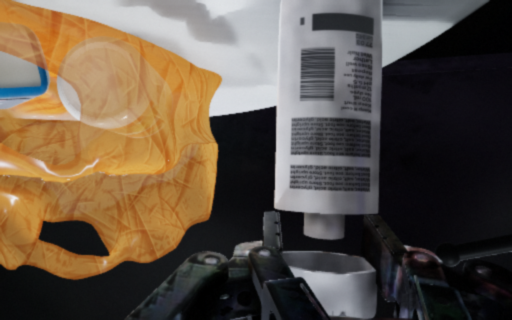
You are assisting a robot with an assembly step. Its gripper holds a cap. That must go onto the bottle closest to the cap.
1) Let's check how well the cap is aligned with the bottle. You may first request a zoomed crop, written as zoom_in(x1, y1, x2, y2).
zoom_in(230, 150, 400, 320)
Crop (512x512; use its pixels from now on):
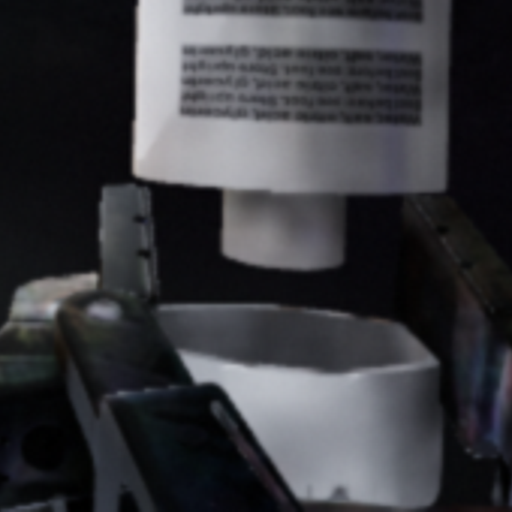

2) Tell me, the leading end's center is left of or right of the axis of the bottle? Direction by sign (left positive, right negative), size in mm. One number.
-0.4

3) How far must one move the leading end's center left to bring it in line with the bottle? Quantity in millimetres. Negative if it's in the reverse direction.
0.4

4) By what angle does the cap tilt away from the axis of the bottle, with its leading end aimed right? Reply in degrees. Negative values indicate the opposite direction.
2

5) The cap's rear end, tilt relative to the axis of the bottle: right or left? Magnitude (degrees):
Left, 2°

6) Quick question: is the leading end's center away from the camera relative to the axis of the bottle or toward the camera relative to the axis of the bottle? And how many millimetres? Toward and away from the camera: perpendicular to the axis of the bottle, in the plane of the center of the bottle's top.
Can't tell exactly from this view: somewhere between 5.0 mm toward and 6.0 mm away. I'd look again from closer, or from another side.

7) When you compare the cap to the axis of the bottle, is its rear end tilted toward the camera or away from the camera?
Away

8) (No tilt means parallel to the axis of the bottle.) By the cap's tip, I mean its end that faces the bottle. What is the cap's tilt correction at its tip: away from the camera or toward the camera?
The tip needs 3° away from the camera.

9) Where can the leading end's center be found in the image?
[282, 333]

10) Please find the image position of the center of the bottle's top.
[282, 257]

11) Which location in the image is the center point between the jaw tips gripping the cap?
[268, 243]

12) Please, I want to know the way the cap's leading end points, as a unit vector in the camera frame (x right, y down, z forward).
[0.05, -1.00, -0.03]

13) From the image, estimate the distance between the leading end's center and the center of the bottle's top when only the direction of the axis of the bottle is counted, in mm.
11.2 mm

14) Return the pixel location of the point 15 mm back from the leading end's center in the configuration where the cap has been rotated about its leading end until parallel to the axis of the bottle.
[280, 435]

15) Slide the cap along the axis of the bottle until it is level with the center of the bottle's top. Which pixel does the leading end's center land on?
[284, 258]

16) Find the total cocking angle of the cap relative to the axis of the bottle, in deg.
4°

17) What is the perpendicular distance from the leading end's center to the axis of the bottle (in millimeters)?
0.7 mm
